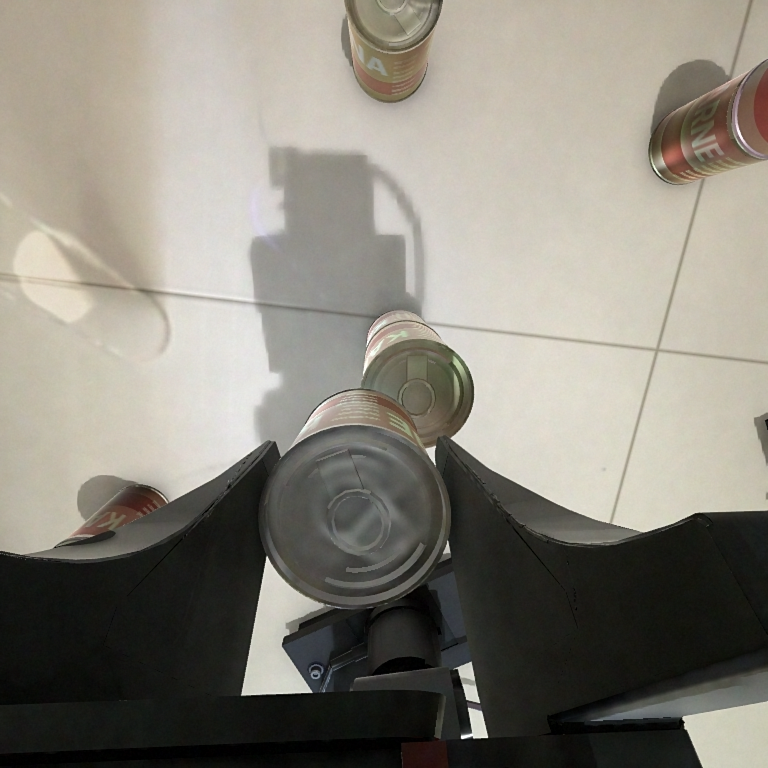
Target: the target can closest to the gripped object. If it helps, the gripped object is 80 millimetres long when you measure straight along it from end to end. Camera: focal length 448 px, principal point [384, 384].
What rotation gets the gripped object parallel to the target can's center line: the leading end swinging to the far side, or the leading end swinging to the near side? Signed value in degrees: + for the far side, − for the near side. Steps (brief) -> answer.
Leading end at [360, 446]
50 mm back along its center line: [356, 482]
If it were straight, that would be at [355, 500]
The difference has a component of 17.1 px to the near side
At about 2.64 px/mm, that's 17.1 / 2.64 = 6.5 mm
Its tail end leans asin(6.5 / 50) = 7° that way, so its leading end points to the far side
Answer: -7
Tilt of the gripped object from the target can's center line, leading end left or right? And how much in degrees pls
Left, 1 degree
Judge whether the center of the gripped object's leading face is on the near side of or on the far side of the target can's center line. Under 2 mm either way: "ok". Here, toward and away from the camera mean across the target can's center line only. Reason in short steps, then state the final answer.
Leading end at [360, 446], target can at [417, 396]
Gap along the axis ≈ 9.8 mm
Pushed straight on, it lands at [360, 438]
Its miss has a component of 36.9 px to the far side
Scale that way ≈ 2.02 px/mm
Offset = 36.9 / 2.02 = 18.3 mm
Answer: Far side
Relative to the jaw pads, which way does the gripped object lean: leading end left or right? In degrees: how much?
0 degrees
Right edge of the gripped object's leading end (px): [418, 440]
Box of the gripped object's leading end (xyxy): [301, 387, 418, 502]
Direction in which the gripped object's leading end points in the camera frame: [-0.03, -0.12, 0.99]
